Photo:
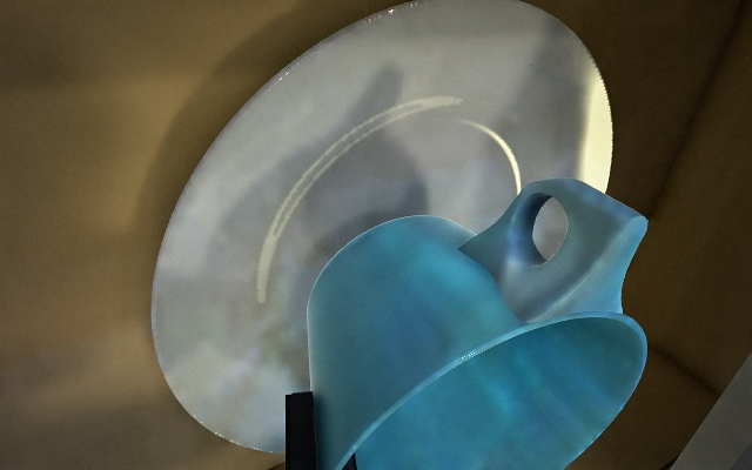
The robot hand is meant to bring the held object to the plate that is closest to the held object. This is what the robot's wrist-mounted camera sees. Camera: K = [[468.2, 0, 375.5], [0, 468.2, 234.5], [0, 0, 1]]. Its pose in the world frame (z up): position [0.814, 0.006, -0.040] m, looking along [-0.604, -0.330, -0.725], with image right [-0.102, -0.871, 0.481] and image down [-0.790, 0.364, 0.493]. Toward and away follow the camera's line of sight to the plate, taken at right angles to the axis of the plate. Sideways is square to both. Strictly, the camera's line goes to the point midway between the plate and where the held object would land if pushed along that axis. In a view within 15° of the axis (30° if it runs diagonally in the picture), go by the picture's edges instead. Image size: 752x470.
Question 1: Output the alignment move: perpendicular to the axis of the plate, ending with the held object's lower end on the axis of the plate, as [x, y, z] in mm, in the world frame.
[-18.9, -21.5, 0.0]
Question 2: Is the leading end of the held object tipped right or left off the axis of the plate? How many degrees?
right, 6°
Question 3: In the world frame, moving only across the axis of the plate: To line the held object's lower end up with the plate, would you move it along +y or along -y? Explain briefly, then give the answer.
Move right ≈ 10.6 mm, along [0.45, -0.89, 0.00]
Move to the far side ≈ 26.5 mm, along [-0.89, -0.45, 0.00]
y: 10.6 × -0.89 + 26.5 × -0.45 = -21.4 mm
Final answer: -y
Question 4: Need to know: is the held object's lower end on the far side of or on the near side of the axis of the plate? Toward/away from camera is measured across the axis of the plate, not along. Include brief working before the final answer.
Leading end at (394, 290), plate at (424, 283)
Gap along the axis ≈ 13.8 mm
Pushed straight in, it lands at (376, 269)
Its miss has a component of 42.4 px to the near side
Scale that way ≈ 1.6 px/mm
Offset = 42.4 / 1.6 = 26.5 mm
Final answer: near side
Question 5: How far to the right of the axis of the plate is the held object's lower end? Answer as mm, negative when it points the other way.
-10.6
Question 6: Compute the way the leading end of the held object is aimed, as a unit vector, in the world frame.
[0.04, -0.11, -0.99]
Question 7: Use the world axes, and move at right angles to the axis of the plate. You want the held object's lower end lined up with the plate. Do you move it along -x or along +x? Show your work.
Move right ≈ 10.6 mm, along [0.45, -0.89, 0.00]
Move to the far side ≈ 26.5 mm, along [-0.89, -0.45, 0.00]
x: 10.6 × 0.45 + 26.5 × -0.89 = -18.8 mm
Final answer: -x
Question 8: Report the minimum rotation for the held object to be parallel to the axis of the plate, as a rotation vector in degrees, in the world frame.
[6, 2, 0]
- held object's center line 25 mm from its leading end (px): (426, 339)
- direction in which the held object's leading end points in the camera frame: [-0.39, -0.56, 0.73]
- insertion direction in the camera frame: [-0.48, -0.49, 0.73]
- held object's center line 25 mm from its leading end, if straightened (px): (432, 334)
